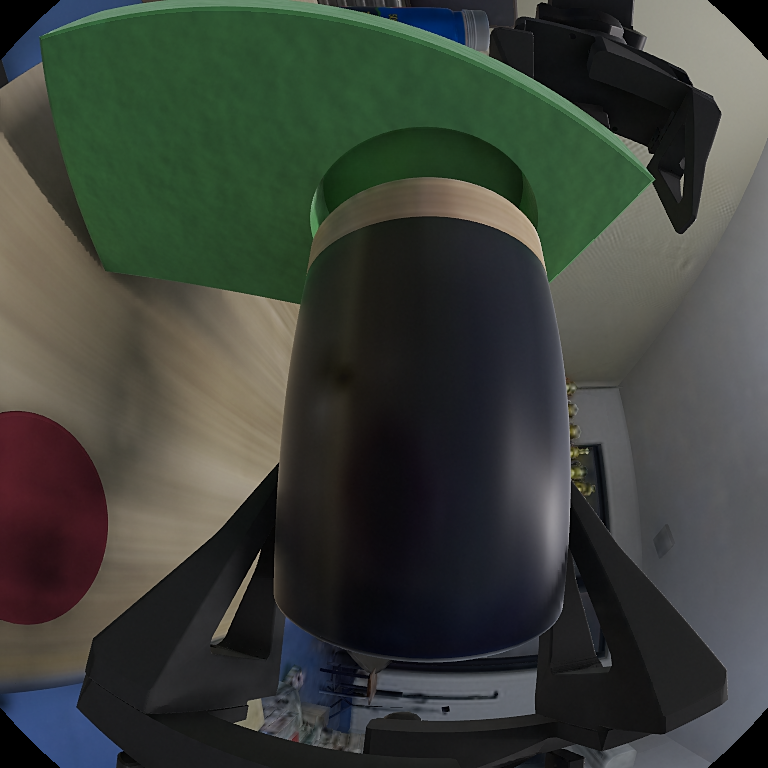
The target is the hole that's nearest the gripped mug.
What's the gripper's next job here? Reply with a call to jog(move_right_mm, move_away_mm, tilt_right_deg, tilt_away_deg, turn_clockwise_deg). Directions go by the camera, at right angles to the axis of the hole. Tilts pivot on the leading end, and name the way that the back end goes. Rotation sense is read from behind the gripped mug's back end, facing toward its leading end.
jog(-0.4, -3.6, 0, -10, 0)
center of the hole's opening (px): (424,233)
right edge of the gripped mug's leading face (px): (534,264)
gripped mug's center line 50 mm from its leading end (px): (425,405)
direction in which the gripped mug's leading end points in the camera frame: [0.05, -0.96, 0.27]
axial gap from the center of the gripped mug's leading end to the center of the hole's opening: 10 mm
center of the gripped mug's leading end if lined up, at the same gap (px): (424,252)
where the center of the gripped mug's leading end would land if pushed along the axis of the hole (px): (425,241)
